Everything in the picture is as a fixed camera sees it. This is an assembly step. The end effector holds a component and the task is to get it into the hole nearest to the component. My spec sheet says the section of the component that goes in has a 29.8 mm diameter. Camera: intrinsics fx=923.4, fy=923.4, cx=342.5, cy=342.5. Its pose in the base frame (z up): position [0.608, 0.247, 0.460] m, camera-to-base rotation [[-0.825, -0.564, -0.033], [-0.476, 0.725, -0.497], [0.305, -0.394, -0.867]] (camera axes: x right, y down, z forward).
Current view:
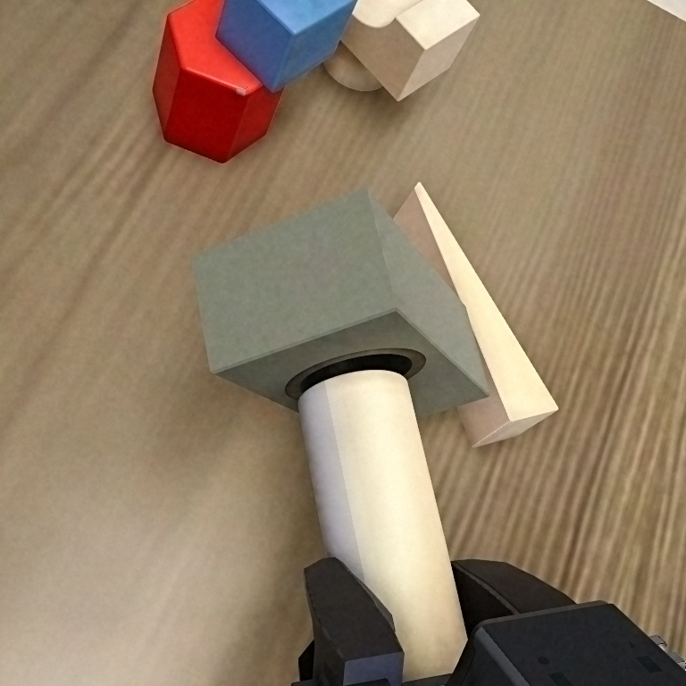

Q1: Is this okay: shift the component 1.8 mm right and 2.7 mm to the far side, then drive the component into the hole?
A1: Not yet. That move goes the wrong way. Swing the component's tail end 3 deg to the far side, pivoting on its leading end. Move the component 1.8 mm right and 2.7 mm to the near side. Then slide it straight in.

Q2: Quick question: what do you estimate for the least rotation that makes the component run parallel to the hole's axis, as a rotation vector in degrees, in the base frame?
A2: [-2, -2, 2]

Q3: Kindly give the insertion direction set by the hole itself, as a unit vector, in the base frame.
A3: [0.68, -0.74, 0.00]

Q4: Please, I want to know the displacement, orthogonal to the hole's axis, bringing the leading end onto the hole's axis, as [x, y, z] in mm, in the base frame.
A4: [-0.4, -0.4, 3.2]
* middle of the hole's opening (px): (355, 376)
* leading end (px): (352, 391)
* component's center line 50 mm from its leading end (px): (391, 579)
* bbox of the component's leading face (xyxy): [297, 368, 406, 412]
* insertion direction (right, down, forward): [-0.21, -0.92, 0.34]
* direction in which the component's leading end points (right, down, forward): [-0.19, -0.90, 0.39]
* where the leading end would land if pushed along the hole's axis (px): (350, 381)
